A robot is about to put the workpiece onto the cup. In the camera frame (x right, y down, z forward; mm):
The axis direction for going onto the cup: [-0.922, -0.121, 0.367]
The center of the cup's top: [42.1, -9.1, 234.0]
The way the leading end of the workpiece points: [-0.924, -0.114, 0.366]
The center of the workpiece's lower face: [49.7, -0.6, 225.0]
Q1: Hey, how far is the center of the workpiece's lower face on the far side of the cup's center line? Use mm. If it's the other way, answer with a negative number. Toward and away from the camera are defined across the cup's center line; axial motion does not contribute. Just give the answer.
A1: -6

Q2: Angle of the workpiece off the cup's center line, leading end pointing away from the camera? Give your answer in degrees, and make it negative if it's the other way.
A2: 0

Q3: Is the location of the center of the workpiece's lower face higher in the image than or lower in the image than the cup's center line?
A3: Lower
